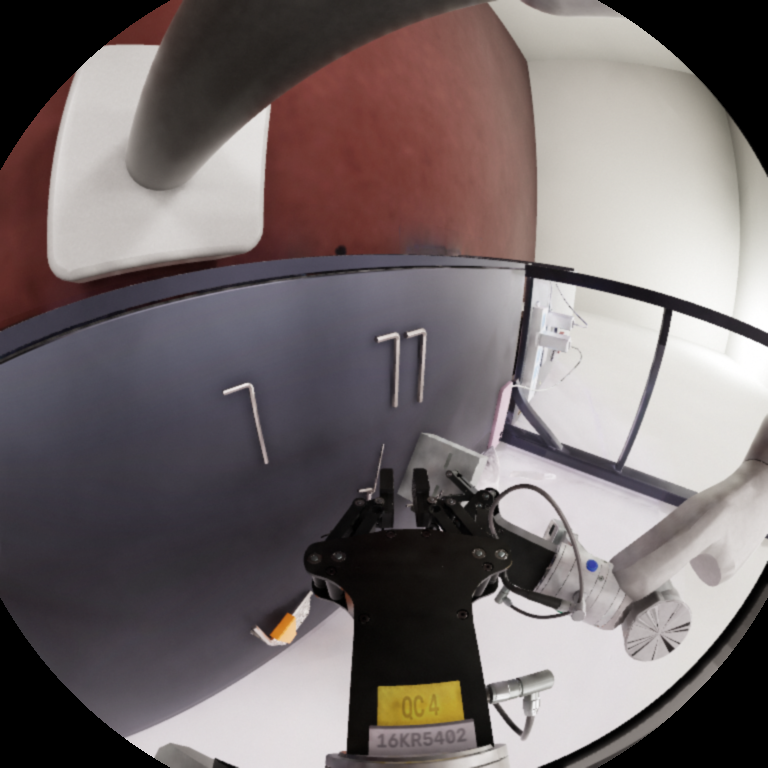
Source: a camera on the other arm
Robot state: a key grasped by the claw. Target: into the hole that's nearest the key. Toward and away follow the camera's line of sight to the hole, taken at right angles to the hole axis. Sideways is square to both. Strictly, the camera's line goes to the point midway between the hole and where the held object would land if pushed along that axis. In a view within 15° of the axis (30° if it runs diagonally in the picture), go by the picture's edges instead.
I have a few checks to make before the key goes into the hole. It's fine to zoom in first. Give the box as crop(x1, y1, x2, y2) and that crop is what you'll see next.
crop(390, 440, 490, 540)
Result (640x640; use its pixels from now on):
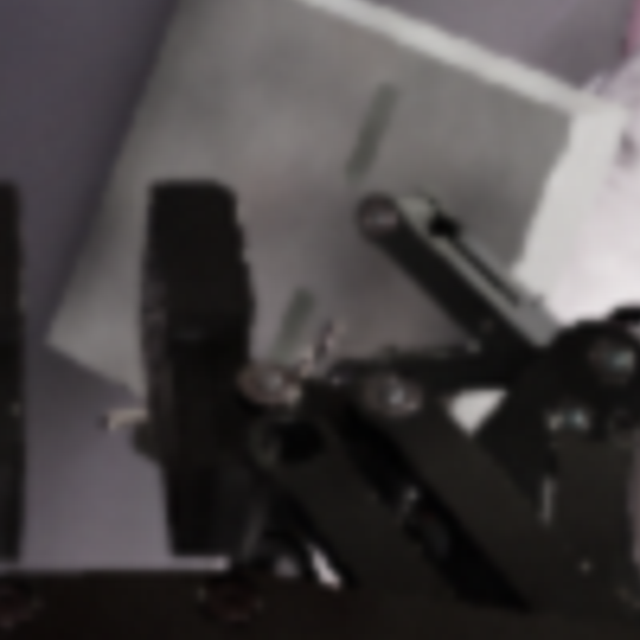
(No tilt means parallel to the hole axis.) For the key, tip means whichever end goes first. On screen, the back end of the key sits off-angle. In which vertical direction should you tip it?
Down
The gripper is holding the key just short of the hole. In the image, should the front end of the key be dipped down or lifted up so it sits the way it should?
up
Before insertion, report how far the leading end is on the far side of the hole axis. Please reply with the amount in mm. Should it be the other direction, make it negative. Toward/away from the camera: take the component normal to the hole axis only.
-5.1
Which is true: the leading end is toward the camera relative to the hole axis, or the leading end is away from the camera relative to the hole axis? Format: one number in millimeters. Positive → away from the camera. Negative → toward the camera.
-5.1
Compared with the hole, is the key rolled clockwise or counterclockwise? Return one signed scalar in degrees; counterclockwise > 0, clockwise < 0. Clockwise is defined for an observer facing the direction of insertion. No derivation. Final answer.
-16
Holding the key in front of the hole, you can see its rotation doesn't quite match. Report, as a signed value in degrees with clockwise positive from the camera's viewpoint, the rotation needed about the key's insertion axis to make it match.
-16 degrees
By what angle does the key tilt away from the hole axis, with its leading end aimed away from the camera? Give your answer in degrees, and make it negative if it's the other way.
-3
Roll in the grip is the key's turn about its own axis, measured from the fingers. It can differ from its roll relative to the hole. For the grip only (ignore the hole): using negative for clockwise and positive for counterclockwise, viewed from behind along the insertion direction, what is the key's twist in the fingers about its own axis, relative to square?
-15°
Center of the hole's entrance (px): (286, 339)
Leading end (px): (312, 358)
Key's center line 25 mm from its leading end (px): (239, 370)
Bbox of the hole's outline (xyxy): [257, 286, 317, 390]
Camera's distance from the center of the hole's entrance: 34.4 cm
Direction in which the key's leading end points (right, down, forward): [0.62, 0.23, 0.75]
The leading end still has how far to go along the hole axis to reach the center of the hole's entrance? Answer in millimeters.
Unclear from this far: about 0 to 30 mm. A closer look would settle it.
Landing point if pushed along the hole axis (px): (319, 356)
